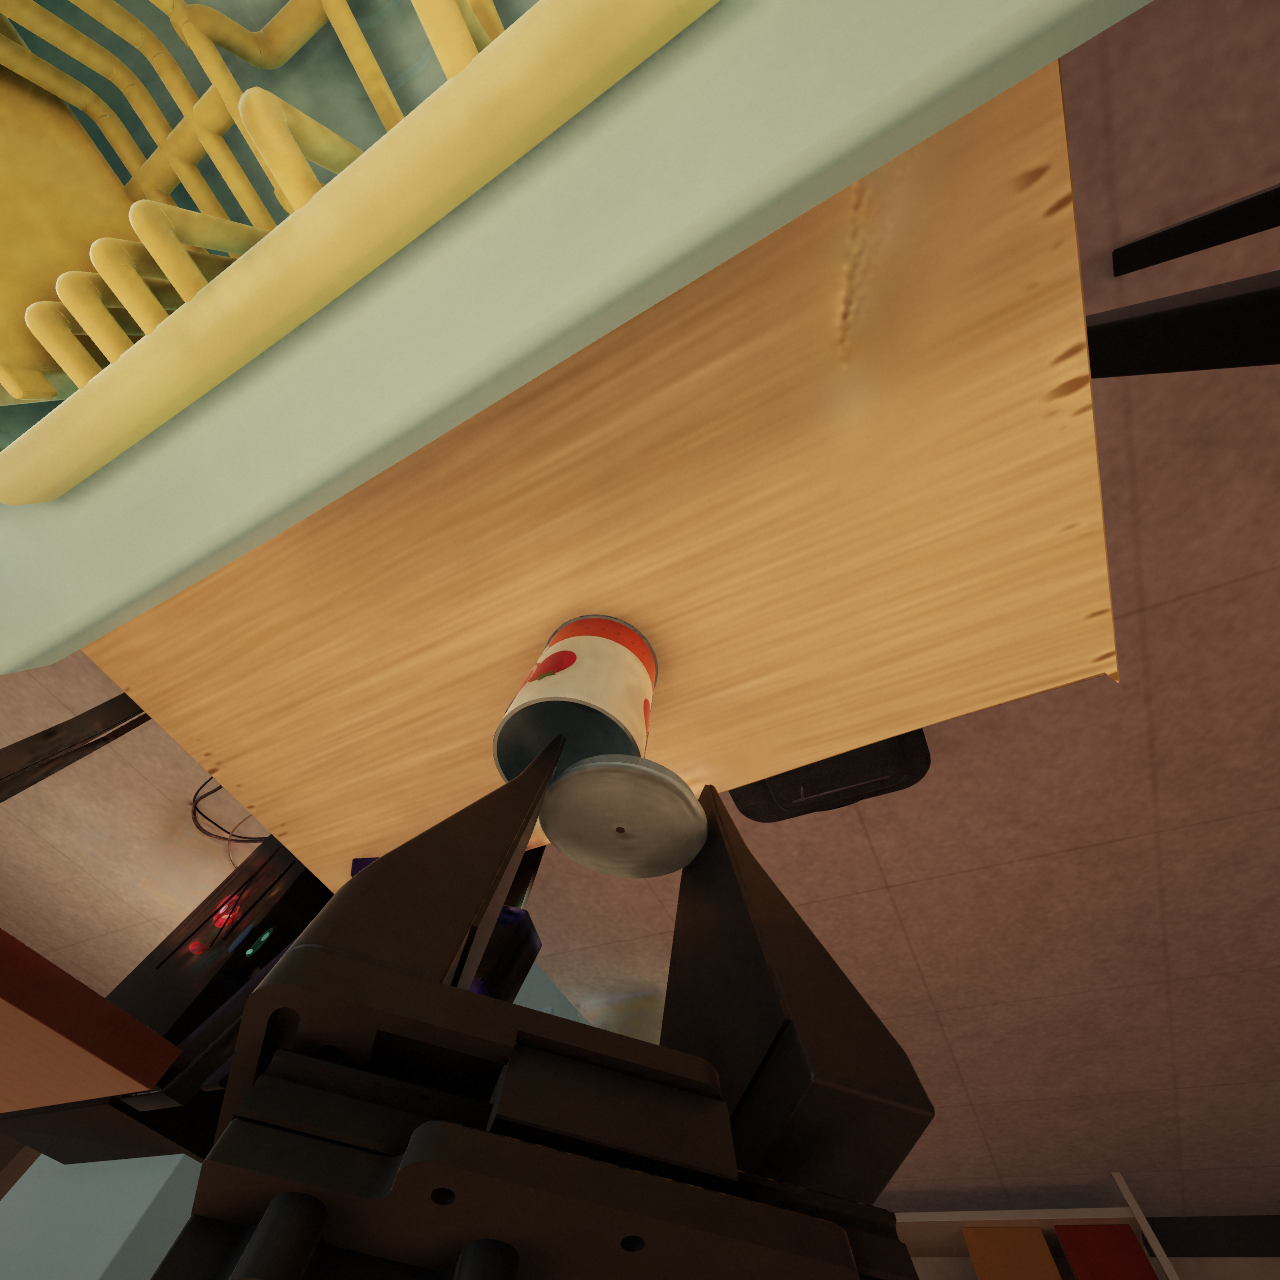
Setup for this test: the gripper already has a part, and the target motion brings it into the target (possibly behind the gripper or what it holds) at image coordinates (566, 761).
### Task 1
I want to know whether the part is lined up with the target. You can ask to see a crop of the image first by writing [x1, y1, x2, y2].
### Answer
[380, 560, 790, 970]
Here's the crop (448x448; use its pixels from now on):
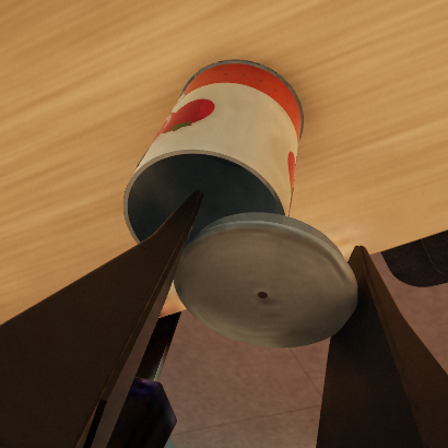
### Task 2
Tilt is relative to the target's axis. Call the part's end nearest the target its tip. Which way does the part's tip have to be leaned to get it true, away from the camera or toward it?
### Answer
Away
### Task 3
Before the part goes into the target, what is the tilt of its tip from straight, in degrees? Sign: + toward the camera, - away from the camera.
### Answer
+5.9°
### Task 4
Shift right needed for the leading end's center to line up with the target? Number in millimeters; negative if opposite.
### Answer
-19.5
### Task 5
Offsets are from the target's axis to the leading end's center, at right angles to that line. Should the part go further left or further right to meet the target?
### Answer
left
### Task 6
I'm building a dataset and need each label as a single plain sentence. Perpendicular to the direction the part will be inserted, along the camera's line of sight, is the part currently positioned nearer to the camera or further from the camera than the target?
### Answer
It is positioned further from the camera.
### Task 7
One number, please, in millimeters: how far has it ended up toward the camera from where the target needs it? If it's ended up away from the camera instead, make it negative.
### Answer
-3.9 mm
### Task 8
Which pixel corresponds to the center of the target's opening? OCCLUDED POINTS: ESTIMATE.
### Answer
[204, 219]
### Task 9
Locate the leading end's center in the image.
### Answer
[267, 269]
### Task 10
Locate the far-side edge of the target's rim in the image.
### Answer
[191, 275]
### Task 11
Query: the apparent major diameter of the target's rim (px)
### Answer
157
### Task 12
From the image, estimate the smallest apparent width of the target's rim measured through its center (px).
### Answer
120
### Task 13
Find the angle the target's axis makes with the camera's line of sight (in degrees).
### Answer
42.6
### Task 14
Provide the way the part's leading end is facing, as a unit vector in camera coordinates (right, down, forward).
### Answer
[0.12, -0.52, 0.84]
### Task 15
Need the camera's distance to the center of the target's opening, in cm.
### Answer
14.4 cm
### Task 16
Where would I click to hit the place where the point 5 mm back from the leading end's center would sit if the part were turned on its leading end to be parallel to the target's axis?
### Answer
[265, 284]
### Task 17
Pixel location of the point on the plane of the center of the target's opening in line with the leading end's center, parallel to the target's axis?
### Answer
[271, 248]
